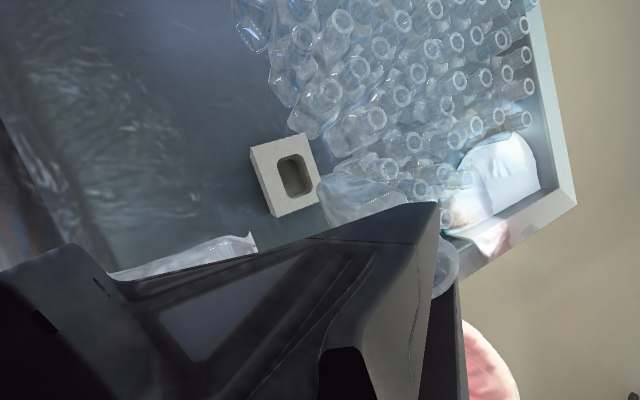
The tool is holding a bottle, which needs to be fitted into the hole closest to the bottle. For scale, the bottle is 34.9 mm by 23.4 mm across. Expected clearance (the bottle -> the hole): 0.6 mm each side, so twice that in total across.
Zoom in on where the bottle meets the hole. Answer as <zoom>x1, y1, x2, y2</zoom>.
<zoom>260, 120, 400, 260</zoom>
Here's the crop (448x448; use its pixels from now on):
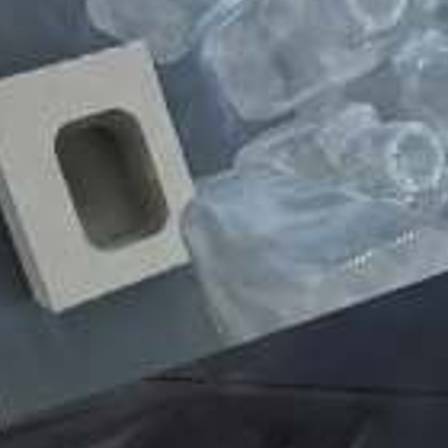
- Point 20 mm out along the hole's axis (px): [130, 172]
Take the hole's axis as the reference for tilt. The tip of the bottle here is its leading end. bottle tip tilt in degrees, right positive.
6
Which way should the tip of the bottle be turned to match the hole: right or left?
Left
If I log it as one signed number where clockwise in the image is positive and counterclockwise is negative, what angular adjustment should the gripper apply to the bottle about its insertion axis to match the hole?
5°
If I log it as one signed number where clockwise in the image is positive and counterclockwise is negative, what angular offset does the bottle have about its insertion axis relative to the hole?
-5°
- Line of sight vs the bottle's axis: 22°
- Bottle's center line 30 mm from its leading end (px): [312, 306]
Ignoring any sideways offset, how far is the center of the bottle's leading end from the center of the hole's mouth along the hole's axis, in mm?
Unclear from nearly end-on: probably 50 to 70 mm. A side view would settle it.
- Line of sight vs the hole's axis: 13°
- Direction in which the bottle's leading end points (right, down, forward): [-0.21, -0.22, 0.95]
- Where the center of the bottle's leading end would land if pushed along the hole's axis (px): [166, 255]
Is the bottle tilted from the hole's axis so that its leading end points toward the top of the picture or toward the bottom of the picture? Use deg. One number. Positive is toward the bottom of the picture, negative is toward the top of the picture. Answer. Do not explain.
-11
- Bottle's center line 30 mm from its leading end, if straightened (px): [332, 266]
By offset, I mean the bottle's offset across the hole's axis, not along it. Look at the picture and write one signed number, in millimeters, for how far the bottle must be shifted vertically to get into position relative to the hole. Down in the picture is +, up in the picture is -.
-20.4 mm
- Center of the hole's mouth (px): [112, 179]
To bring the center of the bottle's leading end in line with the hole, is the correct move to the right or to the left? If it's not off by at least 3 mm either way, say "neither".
Left
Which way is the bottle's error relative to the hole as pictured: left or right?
Right
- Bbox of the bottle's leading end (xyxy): [178, 167, 322, 350]
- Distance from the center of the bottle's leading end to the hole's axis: 25.2 mm
